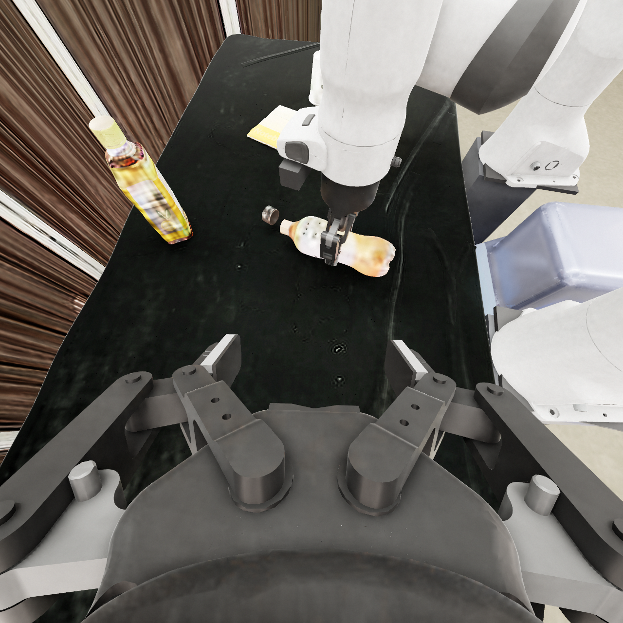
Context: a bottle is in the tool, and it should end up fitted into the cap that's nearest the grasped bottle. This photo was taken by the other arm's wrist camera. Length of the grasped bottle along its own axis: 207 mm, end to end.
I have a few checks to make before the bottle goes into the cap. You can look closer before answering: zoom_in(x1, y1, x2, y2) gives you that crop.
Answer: zoom_in(210, 180, 310, 280)
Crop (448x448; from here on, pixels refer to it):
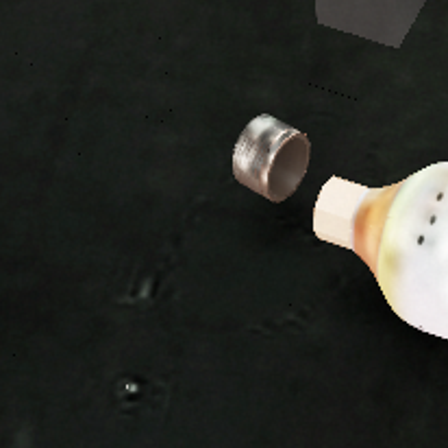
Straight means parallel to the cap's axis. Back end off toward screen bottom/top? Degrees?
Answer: Toward screen top, 10°
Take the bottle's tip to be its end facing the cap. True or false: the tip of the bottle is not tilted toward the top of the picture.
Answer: True
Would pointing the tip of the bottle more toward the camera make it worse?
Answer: Yes
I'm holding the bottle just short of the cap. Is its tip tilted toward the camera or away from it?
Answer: Toward the camera.
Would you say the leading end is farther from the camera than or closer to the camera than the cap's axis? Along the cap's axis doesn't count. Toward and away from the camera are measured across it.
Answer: closer
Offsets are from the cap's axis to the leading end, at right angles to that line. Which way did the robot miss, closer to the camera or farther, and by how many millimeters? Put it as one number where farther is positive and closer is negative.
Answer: -14.9 mm
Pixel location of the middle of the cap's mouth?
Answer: [288, 167]
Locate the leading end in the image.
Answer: [325, 207]
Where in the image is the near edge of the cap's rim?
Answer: [274, 160]
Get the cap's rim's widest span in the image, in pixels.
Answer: 63 px
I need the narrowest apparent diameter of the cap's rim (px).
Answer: 30 px
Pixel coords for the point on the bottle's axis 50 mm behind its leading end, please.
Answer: [436, 245]
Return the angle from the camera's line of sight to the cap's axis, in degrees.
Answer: 62°
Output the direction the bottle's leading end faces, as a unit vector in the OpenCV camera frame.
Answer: [-0.92, -0.36, 0.13]
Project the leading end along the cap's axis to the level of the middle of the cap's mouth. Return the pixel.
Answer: [266, 174]
